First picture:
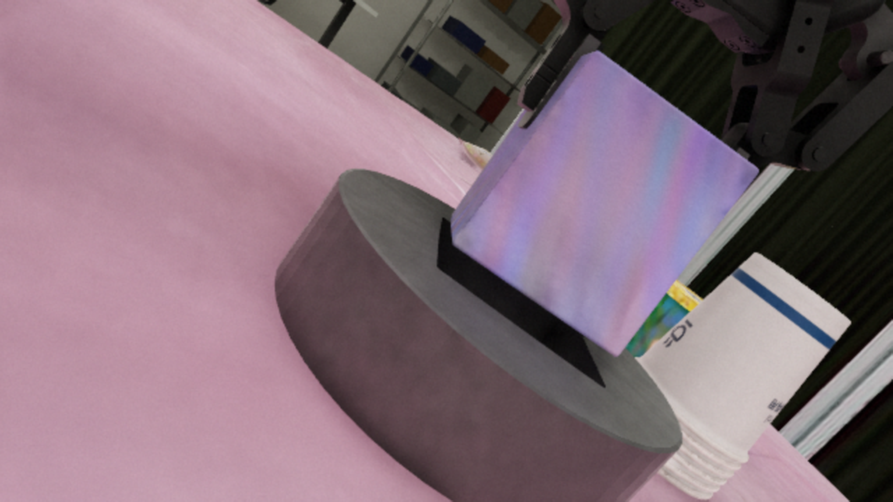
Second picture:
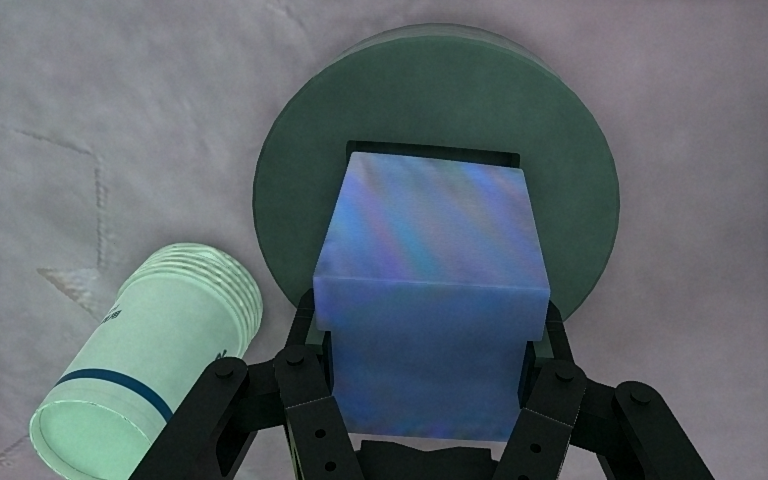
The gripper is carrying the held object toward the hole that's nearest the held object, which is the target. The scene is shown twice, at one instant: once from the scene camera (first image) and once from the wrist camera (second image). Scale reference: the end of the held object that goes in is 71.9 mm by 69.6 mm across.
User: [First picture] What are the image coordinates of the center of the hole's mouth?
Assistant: x=514, y=292

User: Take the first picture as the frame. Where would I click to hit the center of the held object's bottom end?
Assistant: x=523, y=278

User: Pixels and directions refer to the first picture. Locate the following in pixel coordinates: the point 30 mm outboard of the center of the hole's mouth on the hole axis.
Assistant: x=563, y=231

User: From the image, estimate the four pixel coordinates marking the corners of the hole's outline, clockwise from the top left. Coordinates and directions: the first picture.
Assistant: x=442, y=216, x=573, y=311, x=606, y=389, x=431, y=265

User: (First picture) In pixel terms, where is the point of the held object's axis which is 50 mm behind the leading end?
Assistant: x=602, y=169

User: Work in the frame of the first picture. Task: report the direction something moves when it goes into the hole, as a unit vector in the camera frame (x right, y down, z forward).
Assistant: [-0.59, 0.77, 0.23]

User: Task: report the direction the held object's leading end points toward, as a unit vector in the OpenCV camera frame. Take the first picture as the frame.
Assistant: [-0.57, 0.81, 0.15]

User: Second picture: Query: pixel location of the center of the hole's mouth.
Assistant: x=429, y=227

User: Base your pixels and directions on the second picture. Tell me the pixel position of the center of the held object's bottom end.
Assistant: x=430, y=234

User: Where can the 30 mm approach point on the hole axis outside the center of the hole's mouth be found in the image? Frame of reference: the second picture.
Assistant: x=427, y=262

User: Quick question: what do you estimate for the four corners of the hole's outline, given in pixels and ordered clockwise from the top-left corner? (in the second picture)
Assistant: x=346, y=140, x=526, y=149, x=503, y=305, x=348, y=293

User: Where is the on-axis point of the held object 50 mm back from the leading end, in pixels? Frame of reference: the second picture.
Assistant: x=430, y=311

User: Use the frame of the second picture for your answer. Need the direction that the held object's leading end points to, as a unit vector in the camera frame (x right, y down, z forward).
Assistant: [0.08, -0.54, 0.84]

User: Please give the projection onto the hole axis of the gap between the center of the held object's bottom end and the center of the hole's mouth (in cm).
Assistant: 0.6 cm

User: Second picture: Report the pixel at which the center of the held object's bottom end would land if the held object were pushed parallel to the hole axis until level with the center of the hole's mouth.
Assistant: x=431, y=228

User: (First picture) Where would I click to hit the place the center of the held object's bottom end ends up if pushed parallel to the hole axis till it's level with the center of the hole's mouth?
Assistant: x=512, y=291

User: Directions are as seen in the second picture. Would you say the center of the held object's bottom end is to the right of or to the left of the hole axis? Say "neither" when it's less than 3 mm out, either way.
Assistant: neither

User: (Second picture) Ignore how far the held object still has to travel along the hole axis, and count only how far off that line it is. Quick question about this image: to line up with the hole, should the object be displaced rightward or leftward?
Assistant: It should be displaced leftward.

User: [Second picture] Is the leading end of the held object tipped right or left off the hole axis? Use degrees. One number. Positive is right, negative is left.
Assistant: -2

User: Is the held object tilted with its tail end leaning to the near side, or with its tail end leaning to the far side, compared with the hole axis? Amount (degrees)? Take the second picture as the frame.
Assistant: far side, 5 degrees

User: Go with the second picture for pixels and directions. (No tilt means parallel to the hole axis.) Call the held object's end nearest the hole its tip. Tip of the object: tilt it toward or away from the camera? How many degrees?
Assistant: Away, 5°

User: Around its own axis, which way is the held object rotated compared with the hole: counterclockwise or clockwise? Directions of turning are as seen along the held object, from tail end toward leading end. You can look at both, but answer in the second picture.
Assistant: clockwise

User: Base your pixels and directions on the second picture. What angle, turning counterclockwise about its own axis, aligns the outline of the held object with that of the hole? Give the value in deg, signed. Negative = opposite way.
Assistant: 2
